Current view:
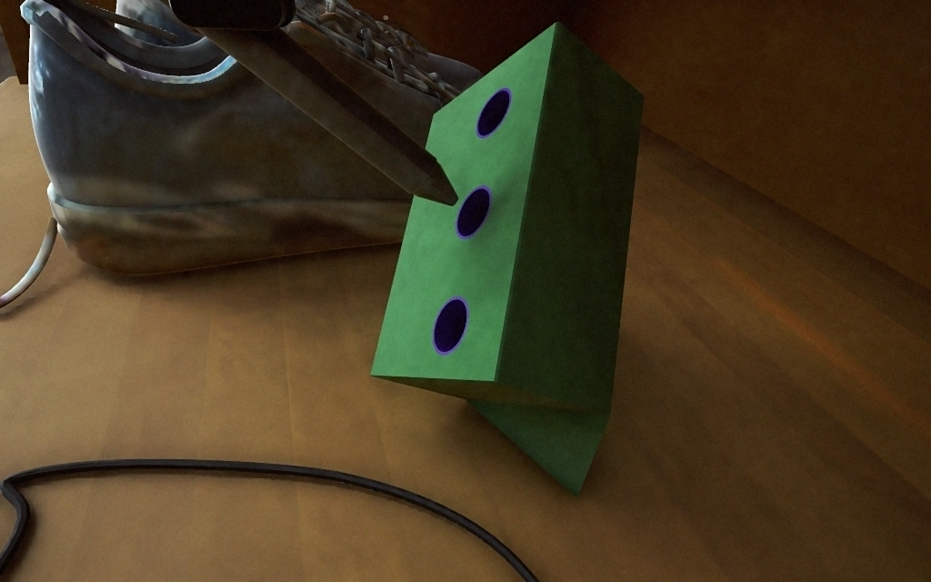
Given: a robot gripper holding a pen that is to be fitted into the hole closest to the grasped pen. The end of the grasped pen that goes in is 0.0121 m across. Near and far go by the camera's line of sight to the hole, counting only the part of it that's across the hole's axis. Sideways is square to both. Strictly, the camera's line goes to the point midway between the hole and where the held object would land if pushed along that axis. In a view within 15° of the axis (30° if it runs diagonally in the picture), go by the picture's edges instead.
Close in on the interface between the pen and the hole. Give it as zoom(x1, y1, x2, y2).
zoom(290, 50, 530, 290)
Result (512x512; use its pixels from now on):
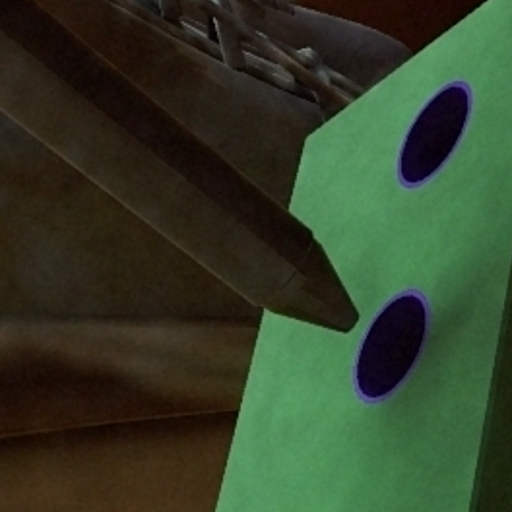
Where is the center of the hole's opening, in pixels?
(390, 346)
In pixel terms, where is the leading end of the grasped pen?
(354, 325)
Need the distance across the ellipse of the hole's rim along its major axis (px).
111 px
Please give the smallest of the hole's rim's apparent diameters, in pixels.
53 px
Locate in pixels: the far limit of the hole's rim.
(367, 334)
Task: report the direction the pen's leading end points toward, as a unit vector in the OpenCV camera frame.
[0.74, 0.52, 0.43]
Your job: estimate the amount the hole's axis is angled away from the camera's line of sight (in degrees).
61°
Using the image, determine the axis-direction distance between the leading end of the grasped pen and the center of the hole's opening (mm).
6.5 mm
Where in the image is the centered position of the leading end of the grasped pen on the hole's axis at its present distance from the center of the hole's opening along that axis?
(352, 327)
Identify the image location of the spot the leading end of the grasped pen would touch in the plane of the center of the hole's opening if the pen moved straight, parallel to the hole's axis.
(392, 344)
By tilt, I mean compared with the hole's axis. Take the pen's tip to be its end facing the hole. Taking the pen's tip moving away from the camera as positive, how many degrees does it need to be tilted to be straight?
8°
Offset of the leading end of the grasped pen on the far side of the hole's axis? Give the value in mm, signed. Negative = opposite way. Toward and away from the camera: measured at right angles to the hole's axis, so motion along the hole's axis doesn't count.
-0.3
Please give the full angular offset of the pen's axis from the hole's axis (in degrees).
14°
